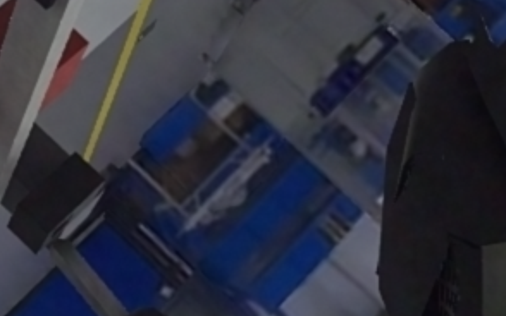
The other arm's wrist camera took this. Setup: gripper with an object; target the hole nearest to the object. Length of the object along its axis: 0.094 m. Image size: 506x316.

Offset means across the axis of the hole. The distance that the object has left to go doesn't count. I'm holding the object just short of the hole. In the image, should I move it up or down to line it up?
up
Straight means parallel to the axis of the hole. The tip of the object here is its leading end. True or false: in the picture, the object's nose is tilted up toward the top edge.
True
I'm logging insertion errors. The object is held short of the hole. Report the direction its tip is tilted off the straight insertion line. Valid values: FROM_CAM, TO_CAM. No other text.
FROM_CAM
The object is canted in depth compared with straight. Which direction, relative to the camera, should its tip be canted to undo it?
Toward the camera
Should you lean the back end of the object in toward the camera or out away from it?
away
